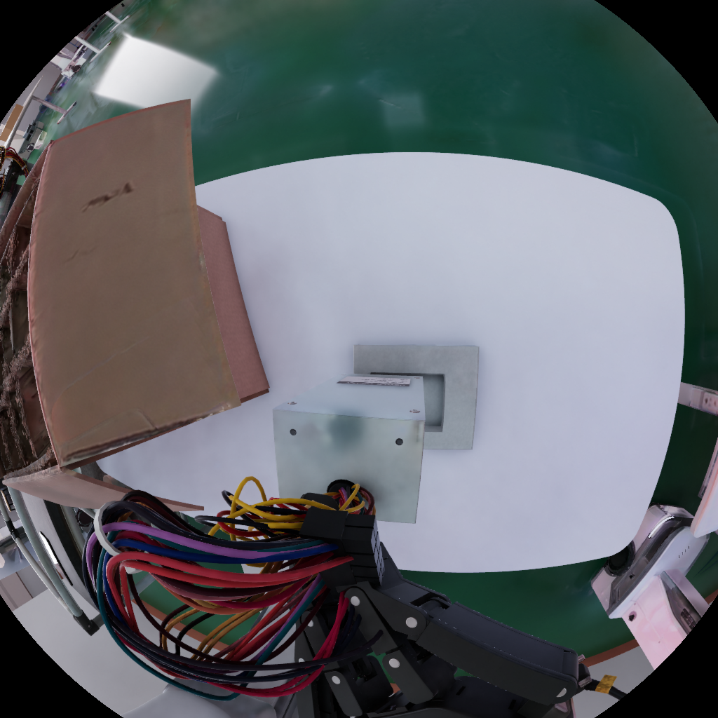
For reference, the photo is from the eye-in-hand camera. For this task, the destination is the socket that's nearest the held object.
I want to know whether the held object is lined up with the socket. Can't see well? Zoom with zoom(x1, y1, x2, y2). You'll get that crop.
zoom(210, 330, 570, 690)
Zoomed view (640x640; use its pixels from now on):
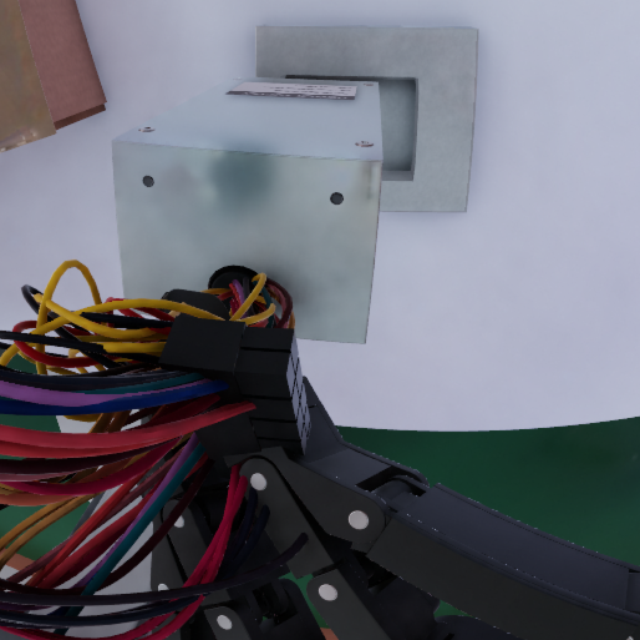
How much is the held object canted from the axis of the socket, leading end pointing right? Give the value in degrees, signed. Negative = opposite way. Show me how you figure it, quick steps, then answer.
Leading end at (303, 133)
50 mm back along its center line: (290, 158)
If it were straight, that would be at (290, 158)
The difference has a component of 0.7 px left
At about 2.04 px/mm, that's 0.7 / 2.04 = 0.3 mm
Its back end leans asin(0.3 / 50) = 0° that way
=> 0
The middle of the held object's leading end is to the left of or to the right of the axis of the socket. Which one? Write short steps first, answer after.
Leading end at (303, 133), socket at (348, 129)
Gap along the axis ≈ 28.9 mm
Pushed straight in, it lands at (309, 122)
Its miss has a component of 38.8 px left
Scale that way ≈ 1.59 px/mm
Offset = 38.8 / 1.59 = 24.4 mm
=> left
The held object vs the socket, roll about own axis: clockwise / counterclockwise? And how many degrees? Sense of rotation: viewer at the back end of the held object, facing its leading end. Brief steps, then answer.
Across its leading end, its midline runs from (233, 129) to (375, 137)
Matched to the socket, that would run from (233, 130) to (375, 136)
So it's rolled about 1° clockwise
=> clockwise, 1°
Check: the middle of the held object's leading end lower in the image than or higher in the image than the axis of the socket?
higher
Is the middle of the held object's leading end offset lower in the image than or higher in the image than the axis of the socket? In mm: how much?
higher, 3.2 mm
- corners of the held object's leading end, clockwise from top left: (234, 76), (378, 81), (372, 189), (233, 180)
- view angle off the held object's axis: 16°
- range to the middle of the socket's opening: 33.1 cm
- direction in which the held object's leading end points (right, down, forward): [0.20, -0.09, 0.98]
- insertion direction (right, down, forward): [0.20, -0.09, 0.98]
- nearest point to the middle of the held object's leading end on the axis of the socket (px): (345, 140)
